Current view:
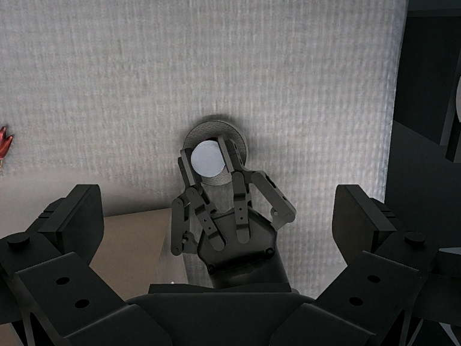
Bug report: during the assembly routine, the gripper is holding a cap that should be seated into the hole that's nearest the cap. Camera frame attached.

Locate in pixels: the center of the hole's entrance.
x=213, y=153

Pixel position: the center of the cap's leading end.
x=210, y=156

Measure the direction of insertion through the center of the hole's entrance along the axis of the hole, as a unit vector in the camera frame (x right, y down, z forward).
[0.19, -0.17, 0.97]

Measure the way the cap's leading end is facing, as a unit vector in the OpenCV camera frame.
[0.13, -0.33, 0.93]

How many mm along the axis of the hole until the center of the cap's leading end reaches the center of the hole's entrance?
Unclear from nearly end-on: roughly 0 to 40 mm. A side view would settle it.

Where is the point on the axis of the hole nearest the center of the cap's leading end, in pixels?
x=210, y=155

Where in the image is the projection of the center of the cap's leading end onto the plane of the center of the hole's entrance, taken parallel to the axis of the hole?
x=213, y=154

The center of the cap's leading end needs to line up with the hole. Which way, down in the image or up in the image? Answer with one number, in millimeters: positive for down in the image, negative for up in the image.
-0.7

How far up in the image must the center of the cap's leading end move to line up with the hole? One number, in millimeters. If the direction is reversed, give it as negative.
0.7

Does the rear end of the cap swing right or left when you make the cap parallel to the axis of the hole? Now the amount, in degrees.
3.4 degrees left

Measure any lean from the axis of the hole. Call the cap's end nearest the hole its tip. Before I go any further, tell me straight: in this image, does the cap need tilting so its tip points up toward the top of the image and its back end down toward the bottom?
No

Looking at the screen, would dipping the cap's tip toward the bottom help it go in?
Yes

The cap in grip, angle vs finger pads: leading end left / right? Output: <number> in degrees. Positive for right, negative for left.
0.2
